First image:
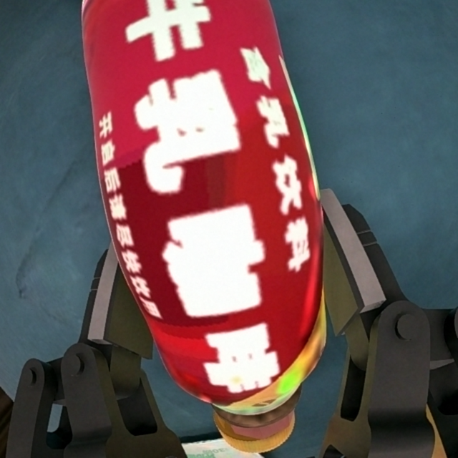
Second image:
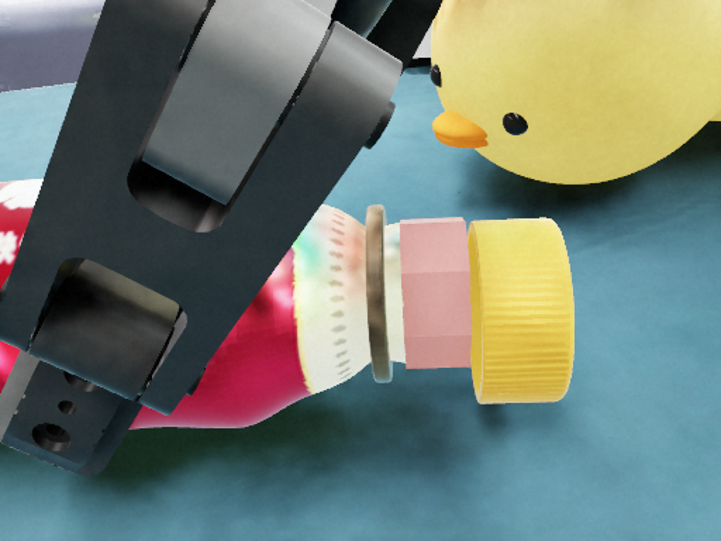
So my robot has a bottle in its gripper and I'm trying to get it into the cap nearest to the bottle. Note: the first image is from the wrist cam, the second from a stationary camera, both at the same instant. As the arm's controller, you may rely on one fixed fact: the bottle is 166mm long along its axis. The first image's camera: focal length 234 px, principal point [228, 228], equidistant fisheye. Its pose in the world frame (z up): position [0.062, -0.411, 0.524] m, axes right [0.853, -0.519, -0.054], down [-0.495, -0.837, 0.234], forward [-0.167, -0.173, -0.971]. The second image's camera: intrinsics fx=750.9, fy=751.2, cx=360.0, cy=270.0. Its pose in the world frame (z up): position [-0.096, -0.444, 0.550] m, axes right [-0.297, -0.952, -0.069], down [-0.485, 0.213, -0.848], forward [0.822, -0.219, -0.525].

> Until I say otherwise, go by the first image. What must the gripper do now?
Move the bottle 3 mm left and 4 mm to the far side. Then slide it straight in.
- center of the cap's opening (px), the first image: [252, 407]
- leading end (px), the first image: [260, 410]
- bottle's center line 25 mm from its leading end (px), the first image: [252, 377]
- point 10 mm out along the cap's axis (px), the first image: [249, 396]
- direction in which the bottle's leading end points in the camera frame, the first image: [0.20, 0.96, 0.21]
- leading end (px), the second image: [466, 290]
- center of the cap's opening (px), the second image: [473, 311]
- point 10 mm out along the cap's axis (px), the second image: [424, 313]
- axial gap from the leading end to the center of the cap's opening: 1 mm
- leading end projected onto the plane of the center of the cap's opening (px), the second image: [472, 289]
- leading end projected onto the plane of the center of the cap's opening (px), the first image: [260, 411]
